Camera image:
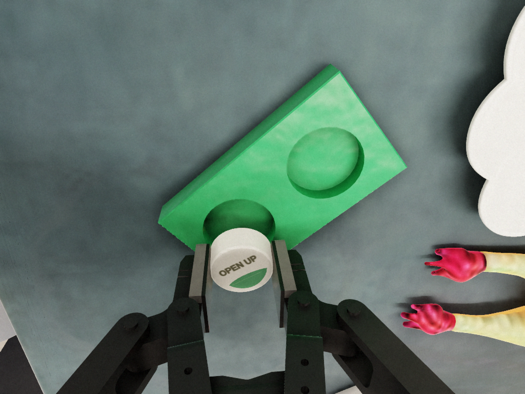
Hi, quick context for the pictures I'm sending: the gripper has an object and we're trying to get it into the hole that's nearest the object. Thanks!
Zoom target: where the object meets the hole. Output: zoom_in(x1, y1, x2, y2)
zoom_in(170, 160, 320, 310)
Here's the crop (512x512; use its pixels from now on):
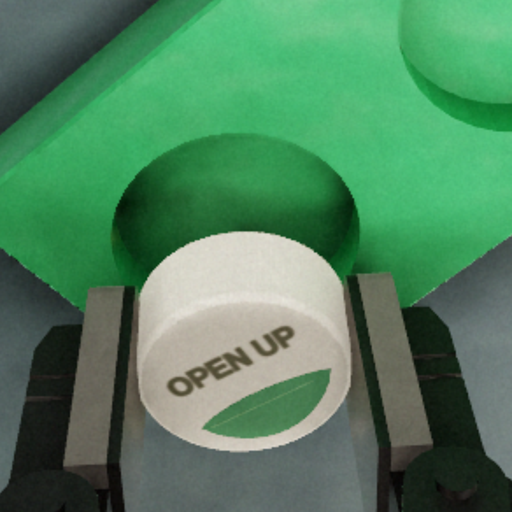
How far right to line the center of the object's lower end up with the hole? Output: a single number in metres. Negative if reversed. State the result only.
0.000
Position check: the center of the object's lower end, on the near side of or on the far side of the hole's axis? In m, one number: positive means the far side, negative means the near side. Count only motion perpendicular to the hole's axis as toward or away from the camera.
+0.011
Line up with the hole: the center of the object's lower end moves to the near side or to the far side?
Near side
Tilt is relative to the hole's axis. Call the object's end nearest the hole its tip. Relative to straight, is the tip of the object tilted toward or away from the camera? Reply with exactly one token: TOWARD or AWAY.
TOWARD
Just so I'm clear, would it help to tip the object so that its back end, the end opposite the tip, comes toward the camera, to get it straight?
Yes
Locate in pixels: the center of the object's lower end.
(242, 312)
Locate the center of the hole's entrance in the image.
(236, 239)
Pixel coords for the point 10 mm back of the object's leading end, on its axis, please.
(244, 359)
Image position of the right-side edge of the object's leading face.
(346, 306)
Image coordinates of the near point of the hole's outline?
(231, 133)
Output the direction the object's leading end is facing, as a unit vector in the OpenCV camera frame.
[-0.08, -0.55, 0.83]
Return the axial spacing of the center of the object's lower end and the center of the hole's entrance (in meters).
0.003 m
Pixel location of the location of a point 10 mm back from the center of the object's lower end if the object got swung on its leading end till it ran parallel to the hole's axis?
(244, 357)
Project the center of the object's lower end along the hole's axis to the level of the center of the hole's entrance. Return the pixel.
(241, 299)
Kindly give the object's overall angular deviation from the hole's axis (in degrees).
3°
